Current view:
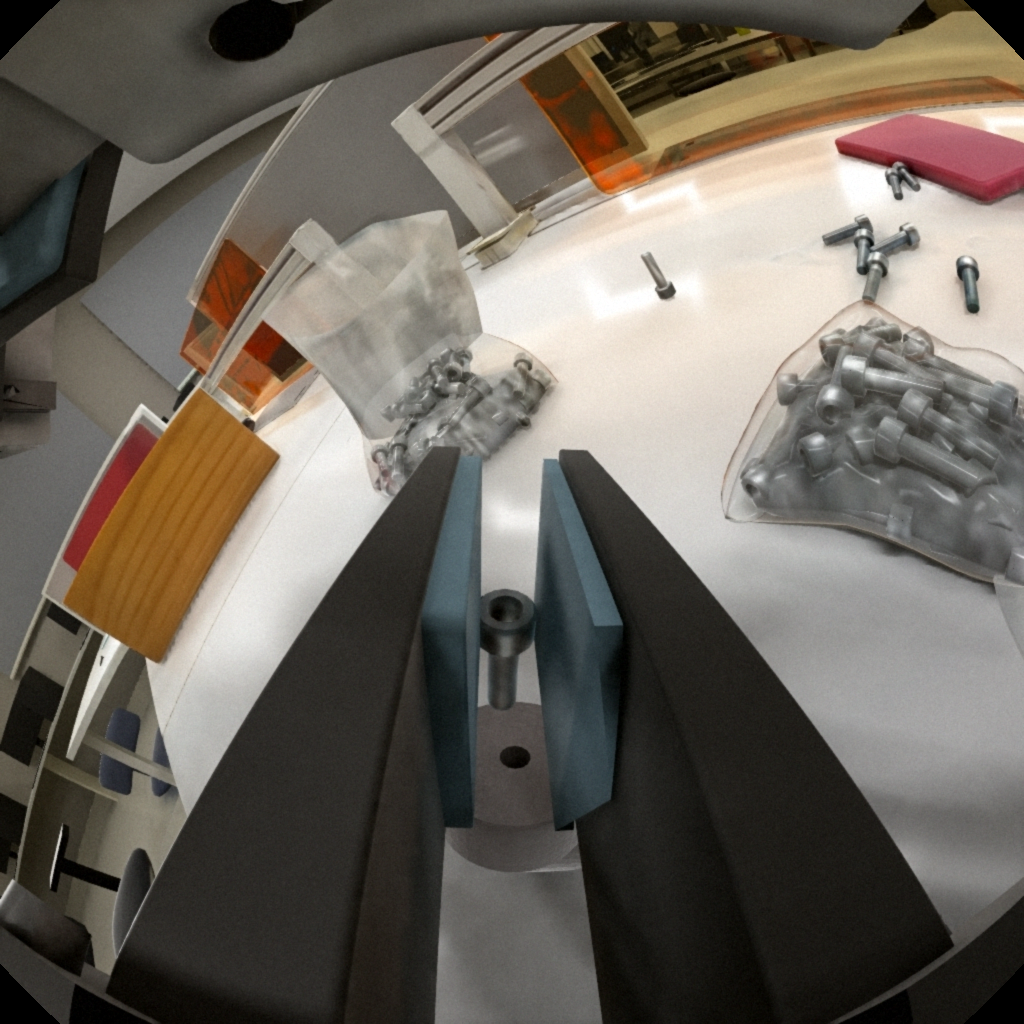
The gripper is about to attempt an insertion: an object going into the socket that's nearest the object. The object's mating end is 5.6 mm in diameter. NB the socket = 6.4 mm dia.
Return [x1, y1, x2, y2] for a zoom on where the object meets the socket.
[350, 520, 660, 830]
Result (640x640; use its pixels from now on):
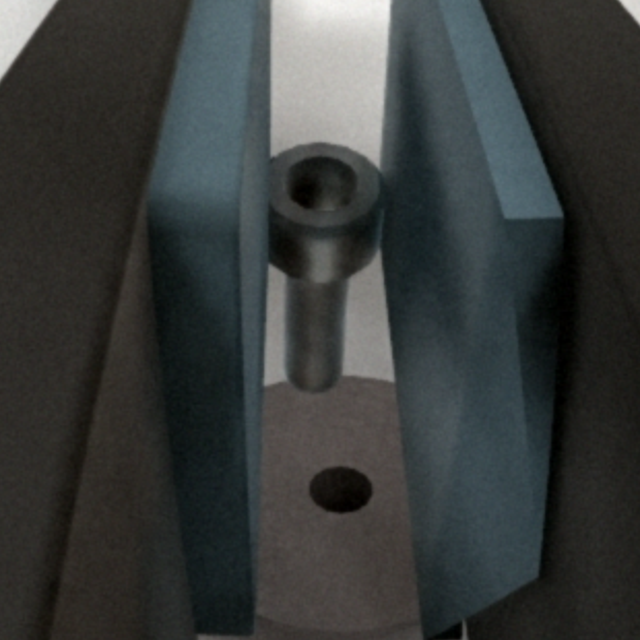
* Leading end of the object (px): [312, 371]
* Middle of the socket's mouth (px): [340, 489]
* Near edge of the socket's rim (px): [340, 513]
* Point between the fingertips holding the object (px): [324, 55]
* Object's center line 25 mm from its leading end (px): [321, 192]
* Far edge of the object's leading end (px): [313, 346]
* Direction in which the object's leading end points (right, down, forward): [-0.04, 0.82, 0.58]
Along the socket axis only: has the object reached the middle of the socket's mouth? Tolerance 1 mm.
No
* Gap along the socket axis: 14 mm
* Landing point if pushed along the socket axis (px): [311, 469]
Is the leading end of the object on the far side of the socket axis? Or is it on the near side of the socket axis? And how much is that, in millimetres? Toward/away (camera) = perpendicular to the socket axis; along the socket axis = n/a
Far side, 3 mm
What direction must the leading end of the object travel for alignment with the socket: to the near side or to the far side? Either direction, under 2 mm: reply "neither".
Near side
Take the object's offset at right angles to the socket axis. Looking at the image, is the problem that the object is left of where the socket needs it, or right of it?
It's left of it.
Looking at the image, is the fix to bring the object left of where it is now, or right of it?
The fix is to bring it right.
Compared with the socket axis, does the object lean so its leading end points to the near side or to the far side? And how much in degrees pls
Far side, 15.0°
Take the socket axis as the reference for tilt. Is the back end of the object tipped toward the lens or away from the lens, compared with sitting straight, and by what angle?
Toward the lens, 15.0°
